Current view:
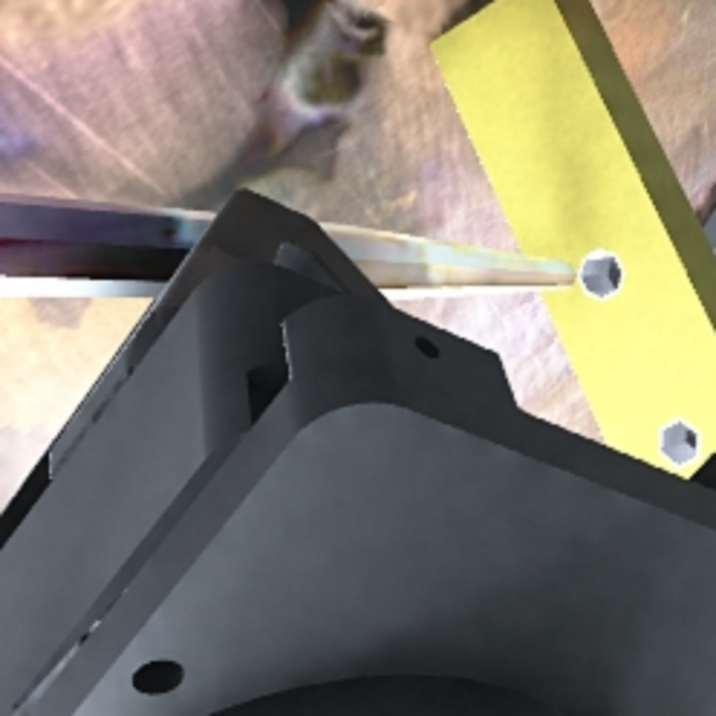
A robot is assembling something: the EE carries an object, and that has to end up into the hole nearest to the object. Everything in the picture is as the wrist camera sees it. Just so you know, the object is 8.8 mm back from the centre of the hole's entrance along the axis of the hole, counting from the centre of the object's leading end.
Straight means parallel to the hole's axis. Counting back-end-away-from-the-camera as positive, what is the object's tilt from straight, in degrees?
6 degrees
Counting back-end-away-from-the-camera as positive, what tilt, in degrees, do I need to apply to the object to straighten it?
-6 degrees
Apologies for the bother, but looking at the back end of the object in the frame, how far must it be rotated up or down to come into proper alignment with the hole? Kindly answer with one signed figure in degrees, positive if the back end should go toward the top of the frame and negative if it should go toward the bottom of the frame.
-4°
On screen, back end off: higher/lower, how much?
Higher, 4°
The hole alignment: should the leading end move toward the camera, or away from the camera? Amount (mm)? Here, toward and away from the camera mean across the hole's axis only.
4.6 mm toward
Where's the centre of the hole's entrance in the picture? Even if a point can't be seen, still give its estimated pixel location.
(601, 274)
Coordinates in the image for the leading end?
(564, 275)
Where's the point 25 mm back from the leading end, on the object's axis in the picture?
(498, 271)
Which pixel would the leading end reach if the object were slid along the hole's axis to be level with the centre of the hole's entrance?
(581, 274)
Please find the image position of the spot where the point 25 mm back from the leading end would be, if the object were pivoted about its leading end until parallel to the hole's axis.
(510, 279)
